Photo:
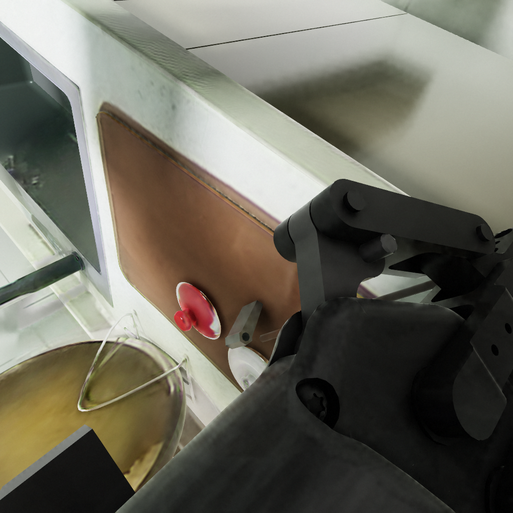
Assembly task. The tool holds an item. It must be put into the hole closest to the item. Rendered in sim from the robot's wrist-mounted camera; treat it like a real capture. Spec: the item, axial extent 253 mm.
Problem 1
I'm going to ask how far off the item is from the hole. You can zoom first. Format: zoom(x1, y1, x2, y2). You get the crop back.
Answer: zoom(220, 290, 320, 390)
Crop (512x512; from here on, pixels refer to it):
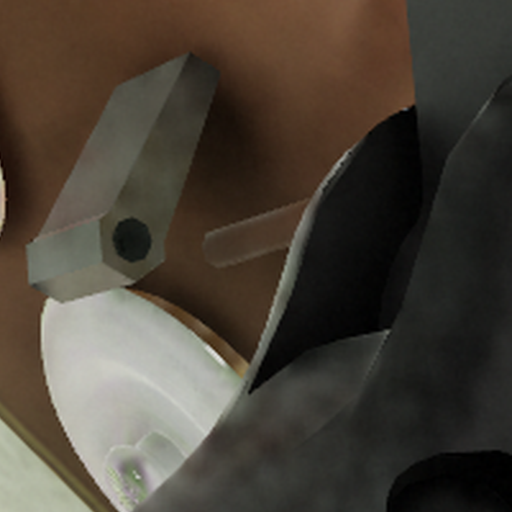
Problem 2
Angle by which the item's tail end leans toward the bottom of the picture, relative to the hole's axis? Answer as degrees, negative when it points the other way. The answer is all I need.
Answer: -1
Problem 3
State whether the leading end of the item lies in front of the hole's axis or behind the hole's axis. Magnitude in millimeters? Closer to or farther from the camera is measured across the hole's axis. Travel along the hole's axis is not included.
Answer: Behind, 5.0 mm
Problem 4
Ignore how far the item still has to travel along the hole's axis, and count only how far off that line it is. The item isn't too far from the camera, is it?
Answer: Yes, it is.
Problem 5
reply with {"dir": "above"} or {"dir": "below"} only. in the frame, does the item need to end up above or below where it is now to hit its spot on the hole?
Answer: {"dir": "above"}
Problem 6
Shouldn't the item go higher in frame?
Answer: Yes
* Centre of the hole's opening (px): [132, 240]
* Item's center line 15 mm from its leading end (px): [258, 236]
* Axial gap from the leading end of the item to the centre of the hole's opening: 16.8 mm
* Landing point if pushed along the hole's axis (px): [165, 264]
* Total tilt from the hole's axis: 1°
